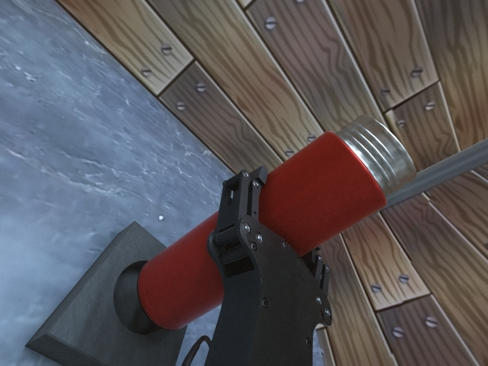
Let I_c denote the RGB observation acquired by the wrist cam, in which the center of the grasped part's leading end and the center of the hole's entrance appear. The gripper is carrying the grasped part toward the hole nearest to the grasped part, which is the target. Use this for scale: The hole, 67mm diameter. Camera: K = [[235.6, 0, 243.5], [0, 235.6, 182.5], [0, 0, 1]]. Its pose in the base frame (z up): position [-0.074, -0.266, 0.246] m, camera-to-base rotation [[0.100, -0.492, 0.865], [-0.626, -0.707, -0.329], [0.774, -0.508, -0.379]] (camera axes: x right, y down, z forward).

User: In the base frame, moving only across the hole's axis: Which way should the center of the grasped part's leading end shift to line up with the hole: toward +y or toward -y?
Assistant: +y
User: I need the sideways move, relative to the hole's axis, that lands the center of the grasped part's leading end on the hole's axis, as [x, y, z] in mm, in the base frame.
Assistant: [3.8, 4.8, 0.0]
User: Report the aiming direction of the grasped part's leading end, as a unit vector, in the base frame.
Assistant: [-0.15, 0.00, -0.99]
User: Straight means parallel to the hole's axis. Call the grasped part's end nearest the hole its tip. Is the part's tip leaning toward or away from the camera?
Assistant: It's leaning toward the camera.
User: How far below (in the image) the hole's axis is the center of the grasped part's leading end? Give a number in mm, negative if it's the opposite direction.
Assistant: 6.1
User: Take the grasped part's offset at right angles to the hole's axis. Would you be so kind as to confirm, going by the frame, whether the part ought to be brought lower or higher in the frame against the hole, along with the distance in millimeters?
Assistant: Higher, 6.1 mm
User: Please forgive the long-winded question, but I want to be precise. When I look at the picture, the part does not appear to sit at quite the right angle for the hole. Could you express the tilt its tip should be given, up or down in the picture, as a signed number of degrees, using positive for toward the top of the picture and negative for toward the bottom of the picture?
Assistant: +5°
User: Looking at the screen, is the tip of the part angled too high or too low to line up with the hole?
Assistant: Too low
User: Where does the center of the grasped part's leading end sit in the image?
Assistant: [167, 291]
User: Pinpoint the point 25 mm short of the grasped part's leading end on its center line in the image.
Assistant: [186, 278]
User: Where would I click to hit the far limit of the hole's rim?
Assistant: [172, 281]
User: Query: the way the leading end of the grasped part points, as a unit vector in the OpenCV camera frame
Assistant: [-0.78, 0.58, 0.24]
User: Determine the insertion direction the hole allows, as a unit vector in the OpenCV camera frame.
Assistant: [-0.77, 0.51, 0.38]
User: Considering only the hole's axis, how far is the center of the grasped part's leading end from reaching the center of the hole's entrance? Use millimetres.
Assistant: 25.8 mm
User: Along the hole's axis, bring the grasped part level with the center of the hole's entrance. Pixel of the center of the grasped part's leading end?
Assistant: [149, 300]
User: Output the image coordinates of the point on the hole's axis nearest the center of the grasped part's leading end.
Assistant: [165, 285]
